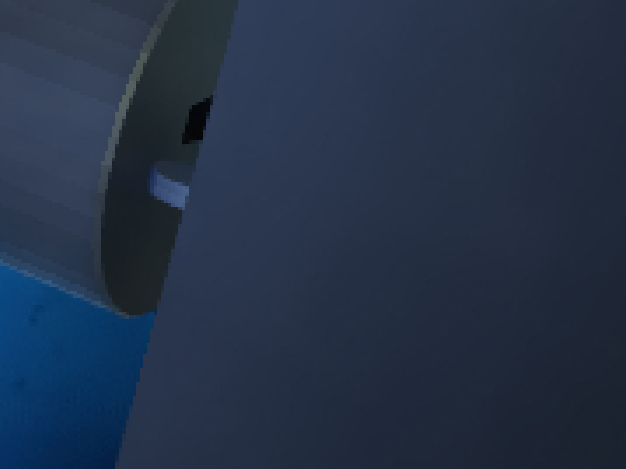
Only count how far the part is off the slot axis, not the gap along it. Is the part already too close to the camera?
Yes
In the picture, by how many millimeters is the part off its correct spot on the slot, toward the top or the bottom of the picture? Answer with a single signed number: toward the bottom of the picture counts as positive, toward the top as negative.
+6 mm
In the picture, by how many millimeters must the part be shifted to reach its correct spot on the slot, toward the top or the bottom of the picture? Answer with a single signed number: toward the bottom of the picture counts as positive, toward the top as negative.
-6 mm
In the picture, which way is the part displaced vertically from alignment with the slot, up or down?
Down
